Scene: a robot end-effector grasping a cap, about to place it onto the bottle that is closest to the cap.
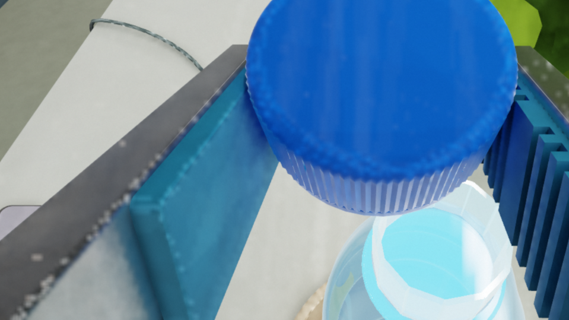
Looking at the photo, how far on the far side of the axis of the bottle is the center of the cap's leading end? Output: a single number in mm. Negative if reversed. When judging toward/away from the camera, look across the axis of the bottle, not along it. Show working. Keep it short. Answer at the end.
Bottom at (379, 111), bottle at (442, 231)
Gap along the axis ≈ 40.4 mm
Pushed straight on, it lands at (374, 215)
Its miss has a component of 2.2 px further from the camera
Scale that way ≈ 3.54 px/mm
Offset = 2.2 / 3.54 = 0.6 mm
Answer: 0.6
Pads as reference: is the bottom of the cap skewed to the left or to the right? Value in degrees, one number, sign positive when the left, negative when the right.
1
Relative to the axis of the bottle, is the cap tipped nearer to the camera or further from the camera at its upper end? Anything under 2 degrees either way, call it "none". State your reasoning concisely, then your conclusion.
If it were straight, the cap would be seen about 42° from end-on
It's seen about 29° from end-on
Its upper end leans 42 - 29 = 13° nearer to the camera, so its bottom points further from the camera
Answer: Nearer
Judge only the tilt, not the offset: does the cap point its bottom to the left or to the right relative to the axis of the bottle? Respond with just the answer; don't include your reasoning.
Left
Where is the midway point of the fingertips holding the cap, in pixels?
(380, 100)
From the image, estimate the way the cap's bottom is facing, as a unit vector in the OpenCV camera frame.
[-0.01, 0.49, 0.87]
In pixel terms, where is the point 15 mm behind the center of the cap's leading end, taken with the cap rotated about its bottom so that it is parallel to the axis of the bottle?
(381, 50)
